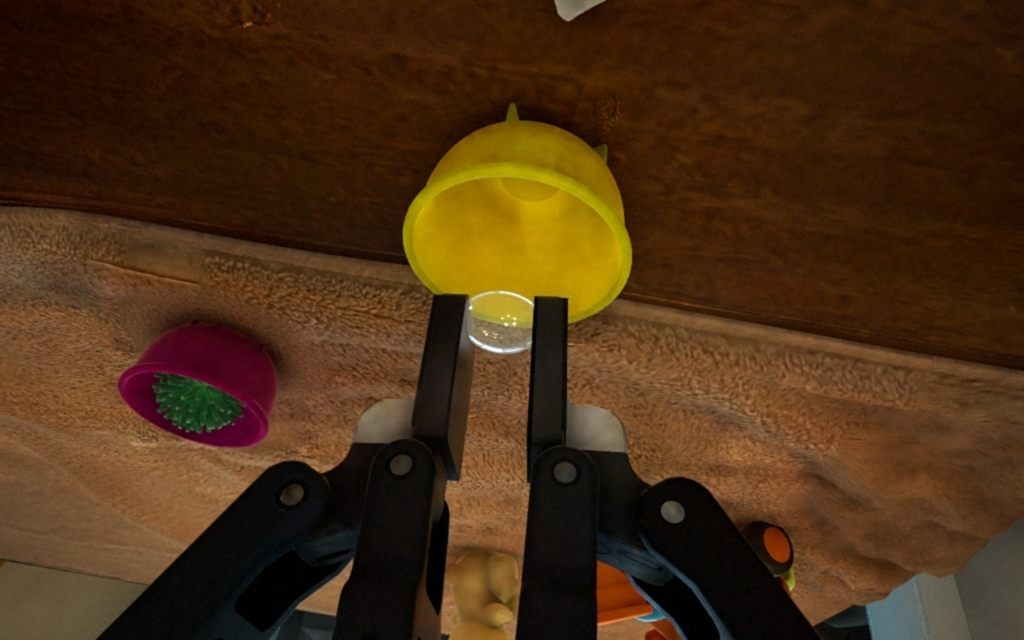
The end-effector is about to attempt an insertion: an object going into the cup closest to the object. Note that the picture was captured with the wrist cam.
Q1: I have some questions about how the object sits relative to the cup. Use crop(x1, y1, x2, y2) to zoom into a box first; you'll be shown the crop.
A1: crop(370, 40, 730, 400)
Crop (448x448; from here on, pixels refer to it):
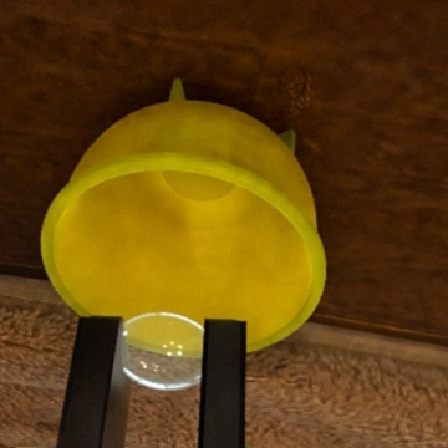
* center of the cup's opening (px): [180, 273]
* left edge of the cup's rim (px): [51, 249]
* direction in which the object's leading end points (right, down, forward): [0.06, -0.77, 0.64]
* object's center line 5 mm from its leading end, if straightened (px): [161, 361]
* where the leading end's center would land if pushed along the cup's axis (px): [181, 257]
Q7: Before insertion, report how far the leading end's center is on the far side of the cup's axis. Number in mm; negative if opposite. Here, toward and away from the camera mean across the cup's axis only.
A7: -5
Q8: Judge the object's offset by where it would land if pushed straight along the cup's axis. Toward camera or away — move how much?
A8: 5 mm away from the camera.
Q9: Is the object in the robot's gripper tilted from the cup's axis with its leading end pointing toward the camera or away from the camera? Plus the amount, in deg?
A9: 3 degrees away
